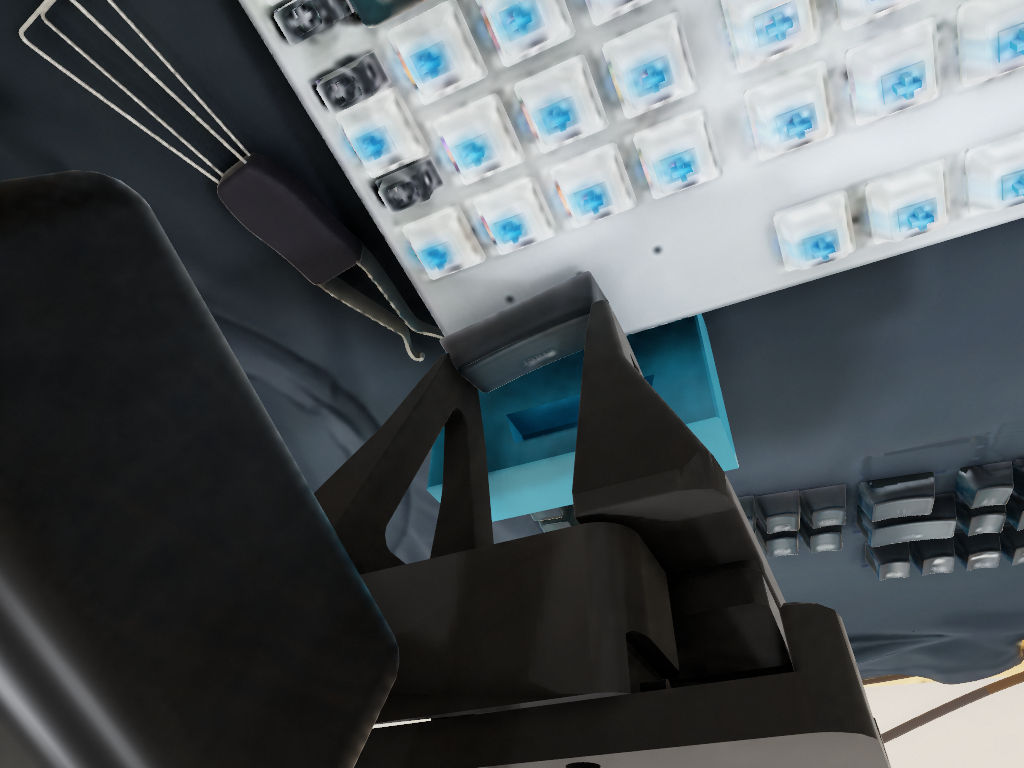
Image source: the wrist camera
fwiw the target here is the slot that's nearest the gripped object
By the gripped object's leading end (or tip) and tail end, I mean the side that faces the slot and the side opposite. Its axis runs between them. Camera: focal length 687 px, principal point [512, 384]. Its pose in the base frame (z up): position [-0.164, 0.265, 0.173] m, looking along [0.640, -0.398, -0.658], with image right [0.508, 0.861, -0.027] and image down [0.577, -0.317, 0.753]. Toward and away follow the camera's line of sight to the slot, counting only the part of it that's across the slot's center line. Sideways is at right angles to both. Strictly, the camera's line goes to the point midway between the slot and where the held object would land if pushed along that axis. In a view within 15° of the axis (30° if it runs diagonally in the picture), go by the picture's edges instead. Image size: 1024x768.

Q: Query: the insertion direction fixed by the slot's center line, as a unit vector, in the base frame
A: [1.00, -0.10, 0.00]
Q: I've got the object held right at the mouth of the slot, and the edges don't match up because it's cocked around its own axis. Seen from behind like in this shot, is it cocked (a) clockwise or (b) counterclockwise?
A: b
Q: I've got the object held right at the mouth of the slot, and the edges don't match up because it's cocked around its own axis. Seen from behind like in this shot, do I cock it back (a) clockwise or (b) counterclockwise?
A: a
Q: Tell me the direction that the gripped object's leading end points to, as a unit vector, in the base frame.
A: [0.98, -0.08, -0.19]
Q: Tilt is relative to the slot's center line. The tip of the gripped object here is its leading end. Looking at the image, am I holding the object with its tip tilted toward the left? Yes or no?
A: No
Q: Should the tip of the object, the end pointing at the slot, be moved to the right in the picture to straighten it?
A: No
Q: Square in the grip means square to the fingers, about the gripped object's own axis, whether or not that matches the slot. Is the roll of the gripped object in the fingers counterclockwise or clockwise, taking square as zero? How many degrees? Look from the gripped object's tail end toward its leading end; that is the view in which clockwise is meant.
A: 7° counterclockwise
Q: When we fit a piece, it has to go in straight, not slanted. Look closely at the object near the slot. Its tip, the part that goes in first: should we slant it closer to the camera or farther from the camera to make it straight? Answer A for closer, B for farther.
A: A
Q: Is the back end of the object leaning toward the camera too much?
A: Yes
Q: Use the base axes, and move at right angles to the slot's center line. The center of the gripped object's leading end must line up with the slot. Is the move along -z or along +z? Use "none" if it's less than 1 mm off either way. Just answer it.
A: +z
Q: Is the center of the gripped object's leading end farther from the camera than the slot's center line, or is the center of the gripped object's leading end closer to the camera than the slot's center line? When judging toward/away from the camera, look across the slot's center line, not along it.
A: Farther
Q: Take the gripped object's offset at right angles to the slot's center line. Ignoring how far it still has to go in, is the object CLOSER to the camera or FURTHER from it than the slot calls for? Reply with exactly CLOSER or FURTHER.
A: FURTHER
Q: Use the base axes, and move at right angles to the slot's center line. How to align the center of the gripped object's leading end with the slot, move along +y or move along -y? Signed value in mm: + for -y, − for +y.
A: -2
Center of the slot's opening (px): [578, 410]
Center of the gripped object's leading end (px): [544, 356]
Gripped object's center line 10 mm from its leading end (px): [528, 337]
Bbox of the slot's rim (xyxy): [508, 375, 654, 441]
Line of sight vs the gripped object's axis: 39°
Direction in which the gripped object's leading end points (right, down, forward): [0.44, 0.45, 0.78]
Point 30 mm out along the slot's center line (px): [534, 338]
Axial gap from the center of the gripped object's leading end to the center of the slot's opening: 18 mm
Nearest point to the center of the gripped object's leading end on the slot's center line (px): [552, 369]
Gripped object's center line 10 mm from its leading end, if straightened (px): [528, 331]
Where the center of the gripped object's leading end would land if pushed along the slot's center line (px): [569, 397]
